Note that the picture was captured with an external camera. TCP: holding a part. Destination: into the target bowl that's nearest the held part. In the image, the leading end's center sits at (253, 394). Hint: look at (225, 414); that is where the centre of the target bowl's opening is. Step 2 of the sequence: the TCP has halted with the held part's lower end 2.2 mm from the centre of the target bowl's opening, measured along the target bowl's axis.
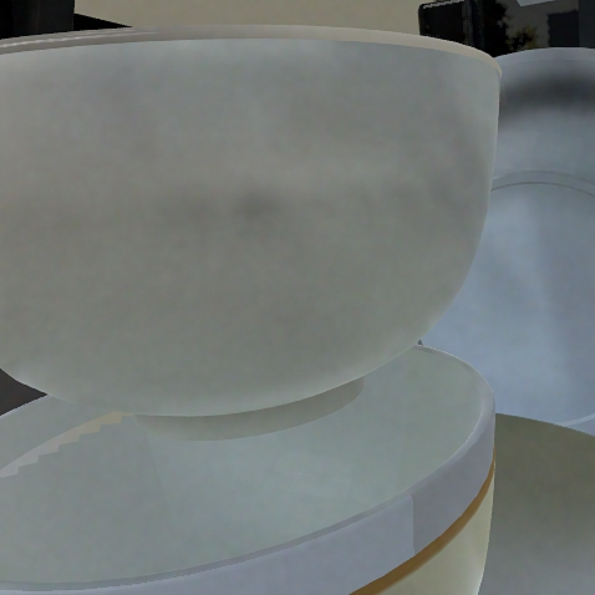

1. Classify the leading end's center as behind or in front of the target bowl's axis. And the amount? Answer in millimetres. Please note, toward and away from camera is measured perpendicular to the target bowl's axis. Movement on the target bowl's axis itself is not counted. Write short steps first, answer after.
Leading end at (253, 394), target bowl at (225, 414)
Gap along the axis ≈ 2.2 mm
Pushed straight in, it lands at (255, 403)
Its miss has a component of 5.1 px away from the viewer
Scale that way ≈ 1.62 px/mm
Offset = 5.1 / 1.62 = 3.1 mm
Answer: behind, 3.1 mm
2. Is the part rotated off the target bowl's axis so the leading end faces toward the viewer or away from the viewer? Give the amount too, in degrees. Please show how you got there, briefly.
If it were straight, the part would be seen about 71° from end-on
It's seen about 72° from end-on
Its upper end leans 72 - 71 = 1° away from the viewer, so its leading end points toward the viewer
Answer: toward, 1°
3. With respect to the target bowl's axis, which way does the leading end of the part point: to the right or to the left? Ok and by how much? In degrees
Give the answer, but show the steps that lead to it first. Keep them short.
Leading end at (253, 394)
50 mm back along its center line: (222, 162)
If it were straight, that would be at (216, 162)
The difference has a component of 5.7 px to the right
At about 5.06 px/mm, that's 5.7 / 5.06 = 1.1 mm
Its upper end leans asin(1.1 / 50) = 1° that way, so its leading end points to the left
Answer: left, 1°
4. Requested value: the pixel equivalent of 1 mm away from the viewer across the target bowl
1.7
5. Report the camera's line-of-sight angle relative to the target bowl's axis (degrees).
69°
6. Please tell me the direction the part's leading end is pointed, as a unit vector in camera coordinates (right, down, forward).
[0.09, 0.98, 0.18]
